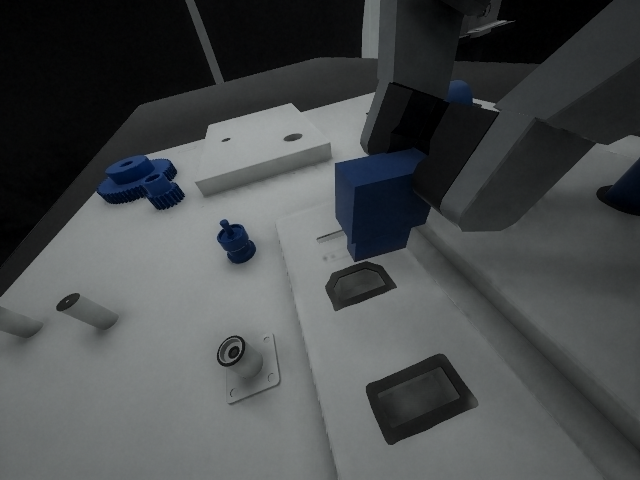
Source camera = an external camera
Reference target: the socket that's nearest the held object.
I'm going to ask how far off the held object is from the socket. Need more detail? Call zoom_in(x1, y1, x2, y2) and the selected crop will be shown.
zoom_in(280, 130, 520, 370)
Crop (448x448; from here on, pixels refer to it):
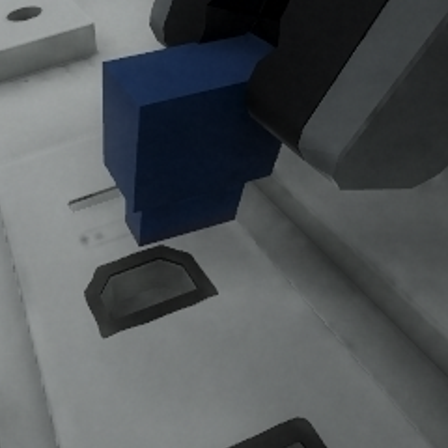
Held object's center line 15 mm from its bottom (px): (187, 143)
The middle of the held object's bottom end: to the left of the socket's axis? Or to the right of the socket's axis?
Right
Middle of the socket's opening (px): (144, 284)
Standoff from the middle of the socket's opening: 19 mm
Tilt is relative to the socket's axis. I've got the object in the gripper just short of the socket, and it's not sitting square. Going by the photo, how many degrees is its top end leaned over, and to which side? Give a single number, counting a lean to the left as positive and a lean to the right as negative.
-5°
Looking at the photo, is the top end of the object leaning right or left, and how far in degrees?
Right, 5°
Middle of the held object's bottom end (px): (176, 217)
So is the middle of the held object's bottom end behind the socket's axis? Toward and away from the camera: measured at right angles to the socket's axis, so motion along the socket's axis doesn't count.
Yes
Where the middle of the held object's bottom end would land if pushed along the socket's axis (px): (174, 278)
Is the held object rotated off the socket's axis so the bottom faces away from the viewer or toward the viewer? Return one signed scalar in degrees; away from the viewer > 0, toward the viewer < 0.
-3
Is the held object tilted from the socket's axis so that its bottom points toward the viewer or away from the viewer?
Toward
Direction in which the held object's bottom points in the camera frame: [0.07, 0.72, 0.69]
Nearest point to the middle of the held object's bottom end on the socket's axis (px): (140, 224)
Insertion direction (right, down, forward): [0.16, 0.69, 0.71]
